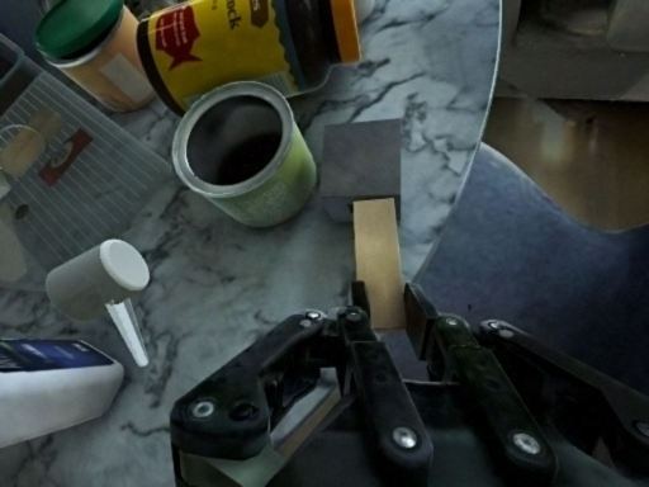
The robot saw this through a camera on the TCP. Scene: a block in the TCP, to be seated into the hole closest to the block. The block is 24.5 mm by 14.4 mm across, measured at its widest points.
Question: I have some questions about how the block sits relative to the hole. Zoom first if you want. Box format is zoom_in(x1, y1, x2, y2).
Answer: zoom_in(260, 120, 480, 340)
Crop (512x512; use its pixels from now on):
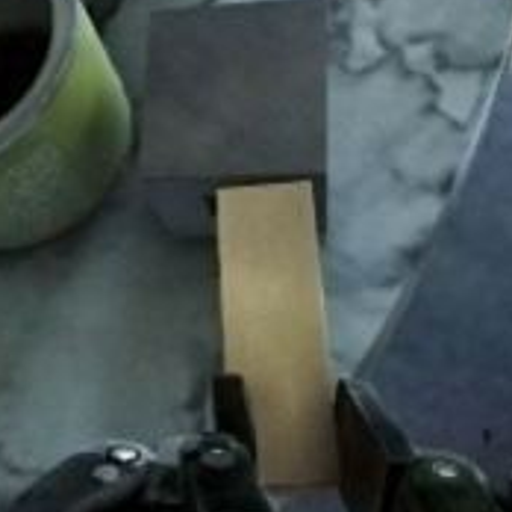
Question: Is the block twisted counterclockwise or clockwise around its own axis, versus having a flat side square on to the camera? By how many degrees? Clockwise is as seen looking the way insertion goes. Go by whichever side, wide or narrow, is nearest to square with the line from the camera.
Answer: 0°
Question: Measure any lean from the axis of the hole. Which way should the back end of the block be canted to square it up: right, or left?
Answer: It should be canted left.
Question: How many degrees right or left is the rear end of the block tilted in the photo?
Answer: 5° right.
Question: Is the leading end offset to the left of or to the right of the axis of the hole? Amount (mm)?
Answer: 3.3 mm right
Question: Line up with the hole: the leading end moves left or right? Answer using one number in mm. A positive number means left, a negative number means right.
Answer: 3.3
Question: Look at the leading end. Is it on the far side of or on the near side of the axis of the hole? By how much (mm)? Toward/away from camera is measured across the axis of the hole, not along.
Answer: Can't tell exactly from this view: probably between 21.0 mm to the near side and 11.0 mm to the near side. A closer look or another angle would help.
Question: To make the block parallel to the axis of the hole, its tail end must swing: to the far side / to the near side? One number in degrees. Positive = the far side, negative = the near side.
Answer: 7
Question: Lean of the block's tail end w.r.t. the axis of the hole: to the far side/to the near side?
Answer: near side
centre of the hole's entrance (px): (251, 205)
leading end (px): (263, 198)
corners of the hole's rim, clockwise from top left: (201, 195), (296, 192), (298, 214), (210, 216)
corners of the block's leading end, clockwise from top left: (215, 188), (311, 179), (309, 207), (219, 215)
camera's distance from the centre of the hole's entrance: 21.5 cm
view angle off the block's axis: 60°
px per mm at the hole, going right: 3.5
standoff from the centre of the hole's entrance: 3.9 mm
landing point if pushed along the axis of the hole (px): (263, 184)
